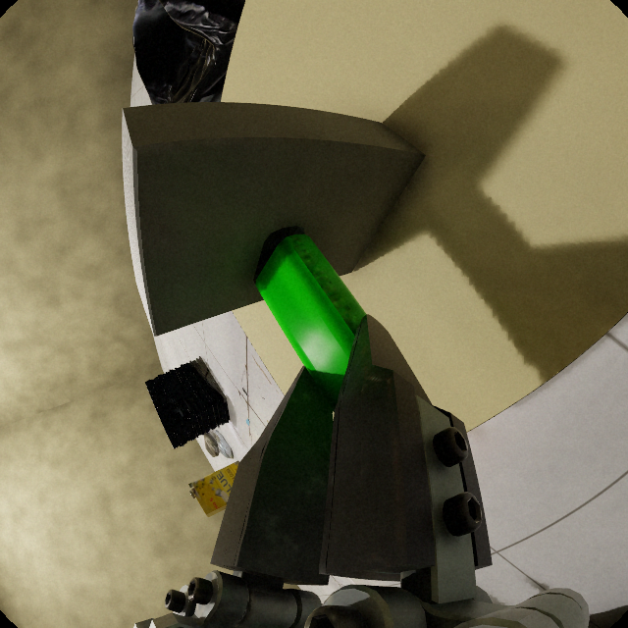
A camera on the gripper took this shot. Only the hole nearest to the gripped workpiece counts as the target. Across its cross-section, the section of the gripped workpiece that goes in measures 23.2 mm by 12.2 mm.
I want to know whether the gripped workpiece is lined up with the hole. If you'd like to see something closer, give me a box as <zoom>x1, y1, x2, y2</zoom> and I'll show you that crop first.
<zoom>200, 160, 410, 370</zoom>
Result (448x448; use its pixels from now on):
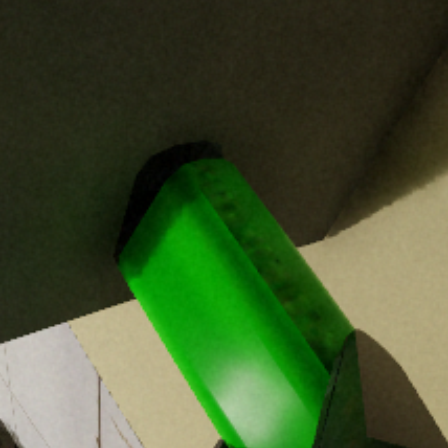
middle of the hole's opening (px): (166,207)
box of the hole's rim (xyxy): [113, 141, 223, 265]
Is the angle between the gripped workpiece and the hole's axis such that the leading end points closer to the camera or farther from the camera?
closer
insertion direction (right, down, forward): [-0.54, -0.78, 0.33]
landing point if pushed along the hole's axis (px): (162,201)
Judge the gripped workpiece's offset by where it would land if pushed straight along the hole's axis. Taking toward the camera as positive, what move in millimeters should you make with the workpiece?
-2 mm
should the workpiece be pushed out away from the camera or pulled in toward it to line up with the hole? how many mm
pushed out away from the camera, 2 mm
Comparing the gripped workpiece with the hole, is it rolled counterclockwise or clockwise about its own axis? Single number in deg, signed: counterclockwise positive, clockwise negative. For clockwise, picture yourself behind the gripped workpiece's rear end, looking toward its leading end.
-13
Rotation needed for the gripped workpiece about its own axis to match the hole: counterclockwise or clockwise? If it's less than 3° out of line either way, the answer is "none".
counterclockwise
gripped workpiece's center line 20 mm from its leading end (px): (249,328)
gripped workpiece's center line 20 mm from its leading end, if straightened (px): (249,325)
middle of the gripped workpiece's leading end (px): (173,217)
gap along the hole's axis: 3 mm
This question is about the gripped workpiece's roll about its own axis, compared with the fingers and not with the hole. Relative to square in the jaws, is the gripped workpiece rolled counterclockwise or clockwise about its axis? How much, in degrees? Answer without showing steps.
11° counterclockwise
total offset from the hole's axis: 2 mm
